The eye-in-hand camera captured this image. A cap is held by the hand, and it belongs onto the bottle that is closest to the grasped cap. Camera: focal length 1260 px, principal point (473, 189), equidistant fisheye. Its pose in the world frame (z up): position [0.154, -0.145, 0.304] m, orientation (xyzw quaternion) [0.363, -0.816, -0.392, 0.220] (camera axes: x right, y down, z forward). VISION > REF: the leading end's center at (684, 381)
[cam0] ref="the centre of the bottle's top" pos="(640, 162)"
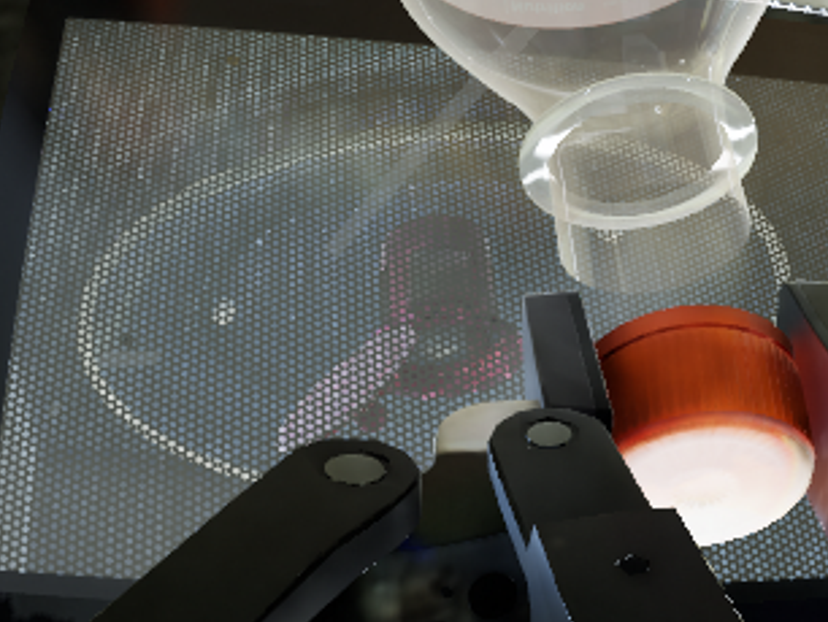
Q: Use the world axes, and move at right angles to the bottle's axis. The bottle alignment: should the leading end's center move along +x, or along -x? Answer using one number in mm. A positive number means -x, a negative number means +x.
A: -8.5
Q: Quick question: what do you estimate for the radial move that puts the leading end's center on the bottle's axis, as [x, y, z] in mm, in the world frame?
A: [8.5, -3.9, 0.0]
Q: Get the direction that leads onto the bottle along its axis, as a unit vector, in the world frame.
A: [0.00, 0.00, -1.00]
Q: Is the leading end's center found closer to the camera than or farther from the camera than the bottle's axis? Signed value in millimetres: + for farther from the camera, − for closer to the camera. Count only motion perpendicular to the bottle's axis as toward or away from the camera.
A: 9.3
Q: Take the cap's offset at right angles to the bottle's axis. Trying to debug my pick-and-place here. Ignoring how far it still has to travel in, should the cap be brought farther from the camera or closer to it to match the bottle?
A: Closer
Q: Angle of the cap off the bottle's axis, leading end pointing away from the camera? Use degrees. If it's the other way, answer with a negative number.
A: 12
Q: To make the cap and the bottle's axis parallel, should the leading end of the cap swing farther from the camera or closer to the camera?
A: Closer
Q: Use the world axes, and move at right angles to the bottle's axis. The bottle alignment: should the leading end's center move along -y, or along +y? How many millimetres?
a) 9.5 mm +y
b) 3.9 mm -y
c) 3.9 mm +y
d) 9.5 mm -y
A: b
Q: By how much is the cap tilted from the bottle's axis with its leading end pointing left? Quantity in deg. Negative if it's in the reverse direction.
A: -1
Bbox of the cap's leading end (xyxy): [571, 304, 796, 449]
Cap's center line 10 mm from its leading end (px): (694, 443)
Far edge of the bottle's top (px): (653, 228)
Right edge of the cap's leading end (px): (796, 361)
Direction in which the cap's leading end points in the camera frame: [-0.01, -0.67, 0.74]
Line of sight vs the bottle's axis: 53 degrees
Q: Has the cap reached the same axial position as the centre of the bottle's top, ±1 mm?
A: No
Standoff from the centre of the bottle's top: 29.2 mm
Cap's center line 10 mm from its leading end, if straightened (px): (697, 451)
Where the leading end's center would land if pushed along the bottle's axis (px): (650, 200)
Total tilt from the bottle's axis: 12 degrees
